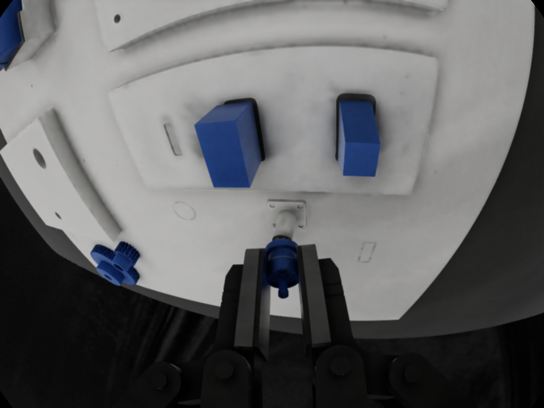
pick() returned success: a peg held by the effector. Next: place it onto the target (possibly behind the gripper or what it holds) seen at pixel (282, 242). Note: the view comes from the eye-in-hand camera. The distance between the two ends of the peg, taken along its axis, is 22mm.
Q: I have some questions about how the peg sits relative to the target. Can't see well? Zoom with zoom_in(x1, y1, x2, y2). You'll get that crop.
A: zoom_in(240, 220, 340, 320)
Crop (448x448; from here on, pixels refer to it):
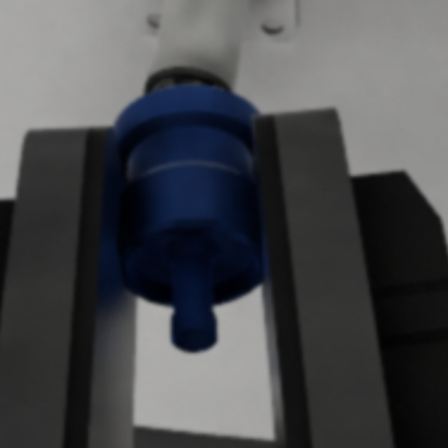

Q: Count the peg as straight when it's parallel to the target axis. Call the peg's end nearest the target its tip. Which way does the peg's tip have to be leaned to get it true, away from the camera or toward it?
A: Toward

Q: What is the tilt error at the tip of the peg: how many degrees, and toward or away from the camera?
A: 6.7° away from the camera

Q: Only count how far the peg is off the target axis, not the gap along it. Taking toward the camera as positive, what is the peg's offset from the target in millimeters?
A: -1.6 mm

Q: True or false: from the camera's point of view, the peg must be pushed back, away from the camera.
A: False

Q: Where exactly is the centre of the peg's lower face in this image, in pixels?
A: [189, 134]

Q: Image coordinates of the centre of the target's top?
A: [188, 100]

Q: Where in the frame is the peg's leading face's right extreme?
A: [266, 139]

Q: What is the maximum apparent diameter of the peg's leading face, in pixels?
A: 156

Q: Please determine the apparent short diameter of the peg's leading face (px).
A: 102

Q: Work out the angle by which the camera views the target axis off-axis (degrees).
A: 52.6

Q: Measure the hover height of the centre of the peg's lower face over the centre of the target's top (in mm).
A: 2.6

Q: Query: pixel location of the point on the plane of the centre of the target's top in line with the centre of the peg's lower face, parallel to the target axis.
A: [193, 112]
